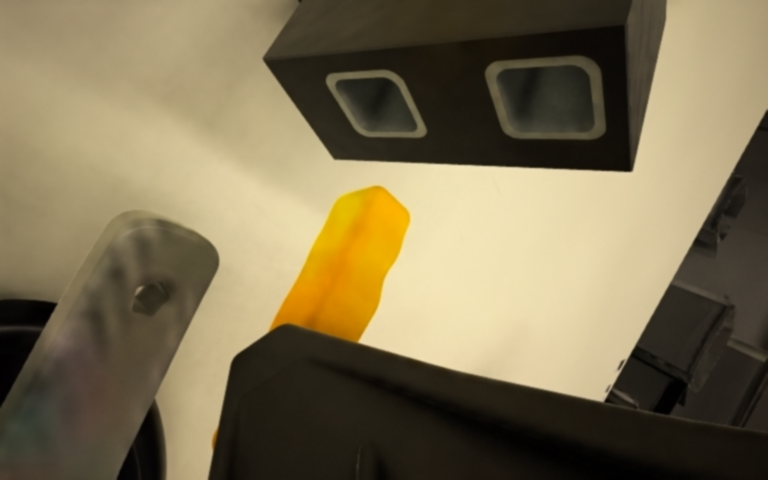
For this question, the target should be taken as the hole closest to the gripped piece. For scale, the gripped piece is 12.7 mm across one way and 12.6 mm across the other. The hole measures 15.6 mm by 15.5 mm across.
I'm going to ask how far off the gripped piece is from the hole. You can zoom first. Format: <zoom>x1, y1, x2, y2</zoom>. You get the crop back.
<zoom>230, 0, 560, 330</zoom>
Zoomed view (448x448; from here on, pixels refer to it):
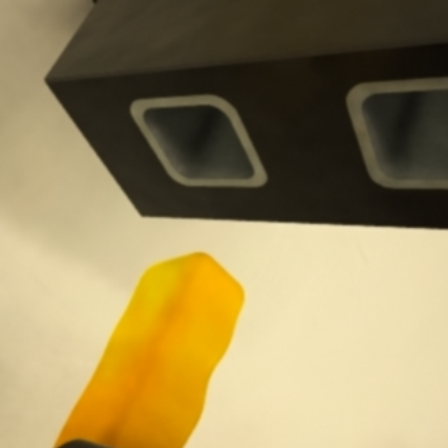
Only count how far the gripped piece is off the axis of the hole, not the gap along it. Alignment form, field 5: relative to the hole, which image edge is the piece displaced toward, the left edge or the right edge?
Right edge
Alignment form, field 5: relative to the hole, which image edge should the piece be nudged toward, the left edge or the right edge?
Left edge
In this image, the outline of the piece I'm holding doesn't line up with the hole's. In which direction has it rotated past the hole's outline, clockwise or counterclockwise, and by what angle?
Counterclockwise, 21°.
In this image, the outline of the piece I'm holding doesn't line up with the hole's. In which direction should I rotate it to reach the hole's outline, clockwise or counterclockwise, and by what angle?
Clockwise, 21°.
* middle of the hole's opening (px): [198, 144]
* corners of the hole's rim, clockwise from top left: [136, 108], [222, 103], [259, 179], [179, 178]
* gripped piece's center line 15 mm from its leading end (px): [162, 358]
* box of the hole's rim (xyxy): [136, 103, 259, 179]
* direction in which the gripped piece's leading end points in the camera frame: [0.38, -0.83, 0.41]
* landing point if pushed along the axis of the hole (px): [251, 168]
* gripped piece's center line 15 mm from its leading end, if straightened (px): [162, 359]
